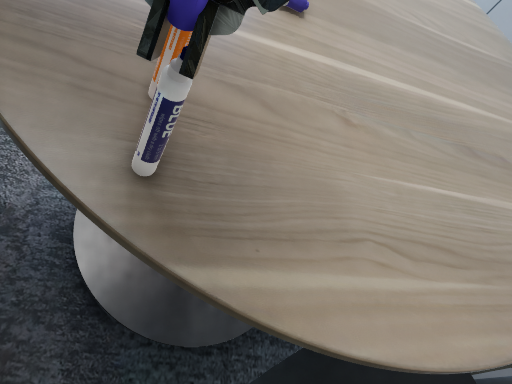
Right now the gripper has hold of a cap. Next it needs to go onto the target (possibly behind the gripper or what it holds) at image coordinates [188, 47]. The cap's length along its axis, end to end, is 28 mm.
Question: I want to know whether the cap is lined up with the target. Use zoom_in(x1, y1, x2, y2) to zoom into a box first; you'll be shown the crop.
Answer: zoom_in(120, 0, 220, 100)
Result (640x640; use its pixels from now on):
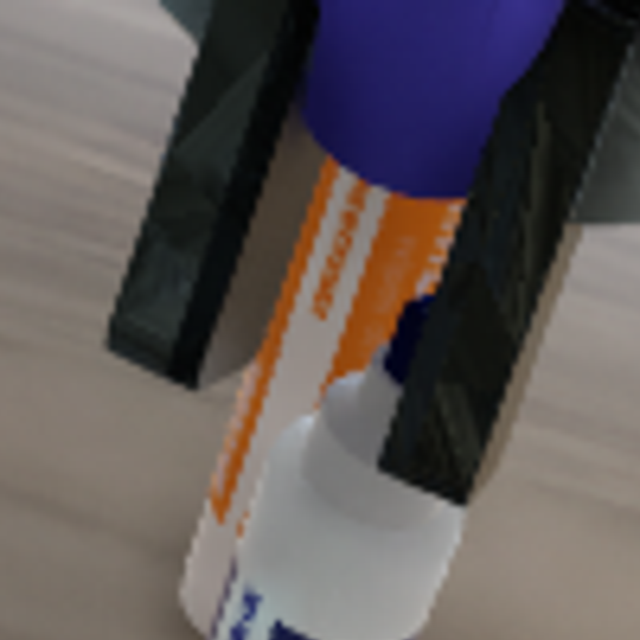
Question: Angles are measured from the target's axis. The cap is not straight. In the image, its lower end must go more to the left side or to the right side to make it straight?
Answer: left
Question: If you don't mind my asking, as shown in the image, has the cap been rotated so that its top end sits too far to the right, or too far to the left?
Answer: Its top end sits 4° too far to the left.
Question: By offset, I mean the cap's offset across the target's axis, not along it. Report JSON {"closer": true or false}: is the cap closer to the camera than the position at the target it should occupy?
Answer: {"closer": false}
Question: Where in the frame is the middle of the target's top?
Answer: (437, 304)
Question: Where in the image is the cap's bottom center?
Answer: (403, 134)
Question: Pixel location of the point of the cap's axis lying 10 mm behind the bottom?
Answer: (433, 17)
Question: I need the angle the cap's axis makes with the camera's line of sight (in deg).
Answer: 56°
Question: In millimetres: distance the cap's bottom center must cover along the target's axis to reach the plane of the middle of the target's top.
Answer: 11.1 mm
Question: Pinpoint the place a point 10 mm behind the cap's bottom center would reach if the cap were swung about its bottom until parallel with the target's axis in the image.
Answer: (441, 22)
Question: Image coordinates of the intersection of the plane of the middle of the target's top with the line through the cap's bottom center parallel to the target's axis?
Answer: (364, 248)
